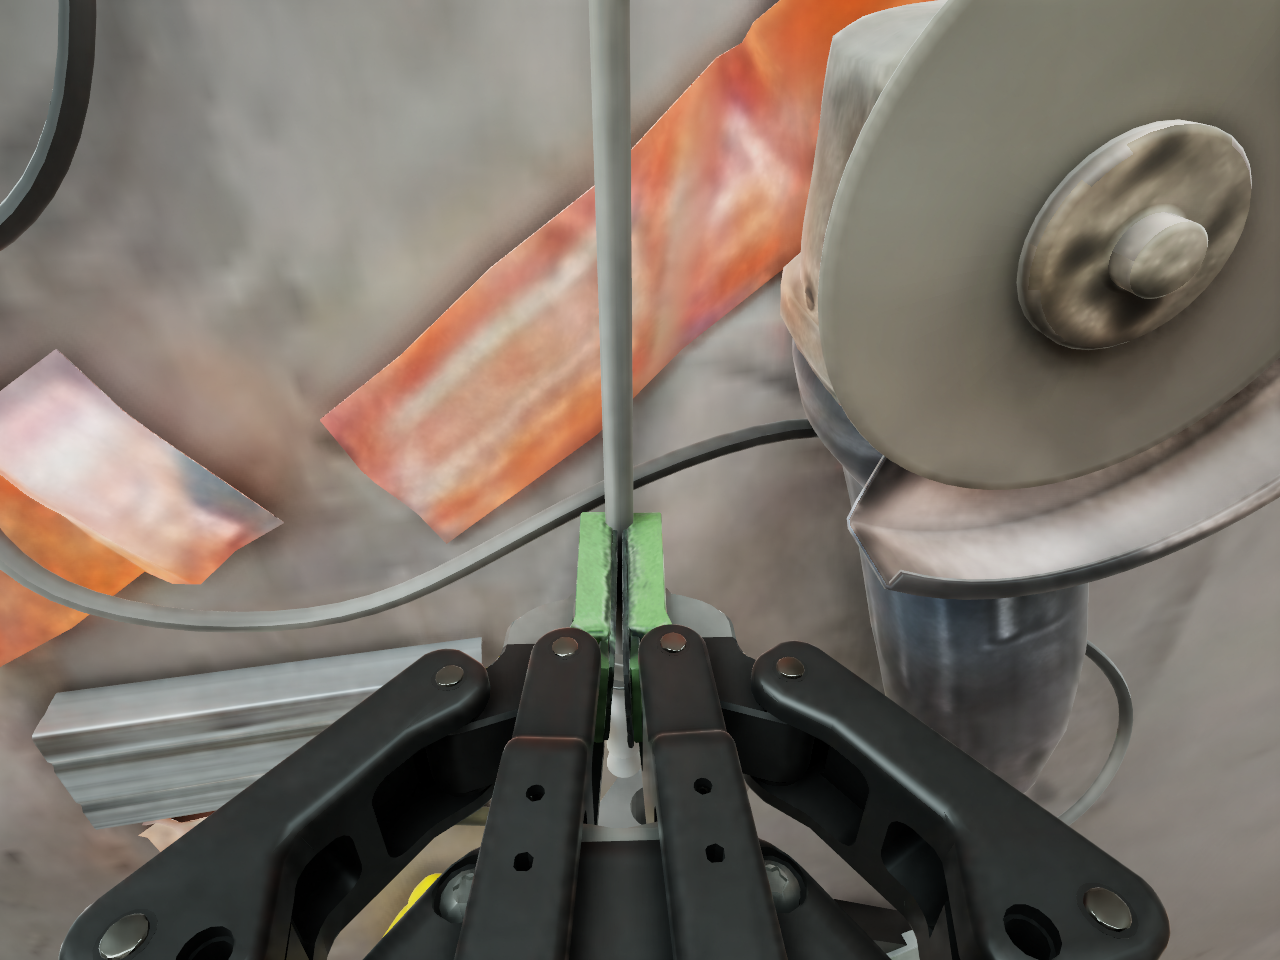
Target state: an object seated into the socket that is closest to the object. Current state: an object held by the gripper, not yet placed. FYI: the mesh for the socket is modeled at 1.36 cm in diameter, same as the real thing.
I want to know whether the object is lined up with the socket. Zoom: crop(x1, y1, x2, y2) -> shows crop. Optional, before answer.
crop(520, 690, 710, 880)
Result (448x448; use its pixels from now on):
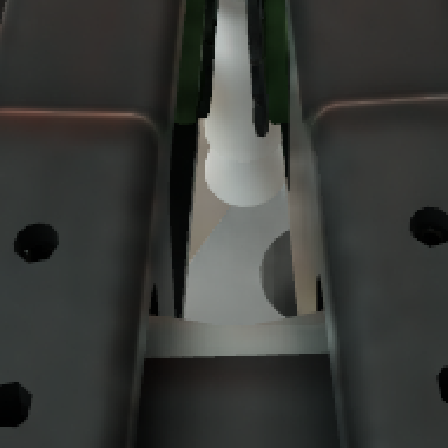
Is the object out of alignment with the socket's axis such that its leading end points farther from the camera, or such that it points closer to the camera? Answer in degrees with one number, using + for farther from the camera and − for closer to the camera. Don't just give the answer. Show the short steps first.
Leading end at (246, 180)
20 mm back along its center line: (244, 69)
If it were straight, that would be at (244, 70)
The difference has a component of 0.8 px farther from the camera
At about 7.2 px/mm, that's 0.8 / 7.2 = 0.1 mm
Its tail end leans asin(0.1 / 20) = 0° that way
=> 0
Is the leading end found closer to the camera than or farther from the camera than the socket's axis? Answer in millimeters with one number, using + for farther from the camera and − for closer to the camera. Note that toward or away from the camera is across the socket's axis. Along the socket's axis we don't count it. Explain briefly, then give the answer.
Leading end at (246, 180), socket at (314, 273)
Gap along the axis ≈ 16.3 mm
Pushed straight in, it lands at (247, 261)
Its miss has a component of 12.5 px farther from the camera
Scale that way ≈ 7.36 px/mm
Offset = 12.5 / 7.36 = 1.7 mm
=> +1.7
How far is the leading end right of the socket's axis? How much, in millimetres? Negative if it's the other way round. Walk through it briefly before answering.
Leading end at (246, 180), socket at (314, 273)
Gap along the axis ≈ 16.3 mm
Pushed straight in, it lands at (247, 261)
Its miss has a component of 67.2 px left
Scale that way ≈ 7.95 px/mm
Offset = 67.2 / 7.95 = 8.5 mm
=> -8.5
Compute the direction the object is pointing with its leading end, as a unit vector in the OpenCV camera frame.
[0.00, 0.85, 0.53]
